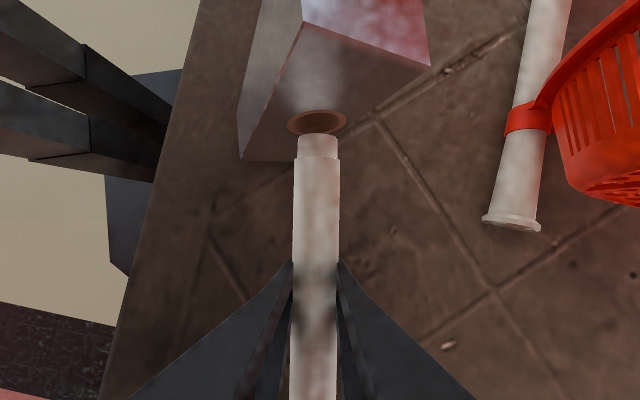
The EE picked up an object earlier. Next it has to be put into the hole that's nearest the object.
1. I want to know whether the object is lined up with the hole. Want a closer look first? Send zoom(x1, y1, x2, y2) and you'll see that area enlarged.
zoom(150, 70, 390, 310)
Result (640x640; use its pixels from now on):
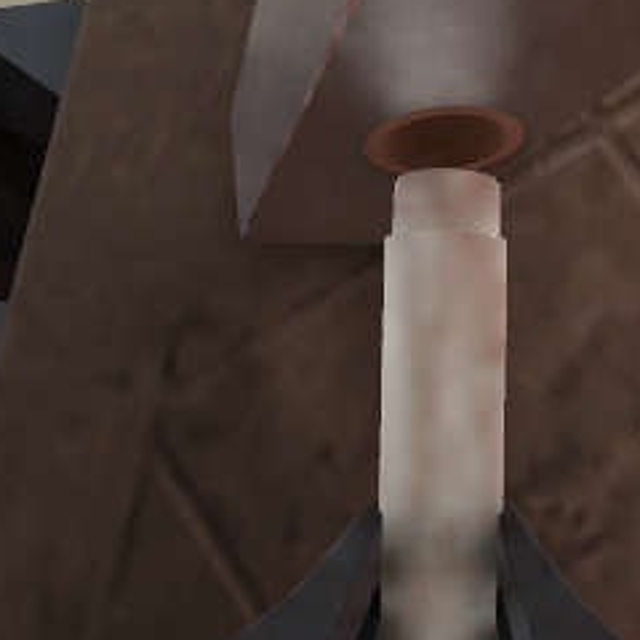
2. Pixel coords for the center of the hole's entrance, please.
[444, 145]
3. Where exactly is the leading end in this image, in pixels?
[447, 181]
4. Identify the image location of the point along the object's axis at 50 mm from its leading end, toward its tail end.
[442, 455]
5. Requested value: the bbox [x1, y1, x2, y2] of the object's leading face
[394, 167, 500, 193]
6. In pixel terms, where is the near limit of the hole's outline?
[440, 114]
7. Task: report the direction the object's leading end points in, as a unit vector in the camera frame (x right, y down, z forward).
[0.02, -1.00, -0.05]
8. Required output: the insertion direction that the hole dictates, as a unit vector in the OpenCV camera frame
[-0.10, -0.99, 0.06]
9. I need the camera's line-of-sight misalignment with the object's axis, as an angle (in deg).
77 deg
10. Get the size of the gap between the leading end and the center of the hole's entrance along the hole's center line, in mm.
8.1 mm
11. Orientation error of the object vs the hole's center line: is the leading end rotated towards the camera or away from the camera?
towards
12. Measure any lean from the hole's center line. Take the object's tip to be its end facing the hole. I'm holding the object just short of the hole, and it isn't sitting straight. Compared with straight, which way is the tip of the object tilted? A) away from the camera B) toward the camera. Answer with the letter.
B
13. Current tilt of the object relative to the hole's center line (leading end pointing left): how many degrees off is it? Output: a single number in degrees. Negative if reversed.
-7
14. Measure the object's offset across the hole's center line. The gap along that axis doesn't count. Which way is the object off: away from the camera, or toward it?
toward
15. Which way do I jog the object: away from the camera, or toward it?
away
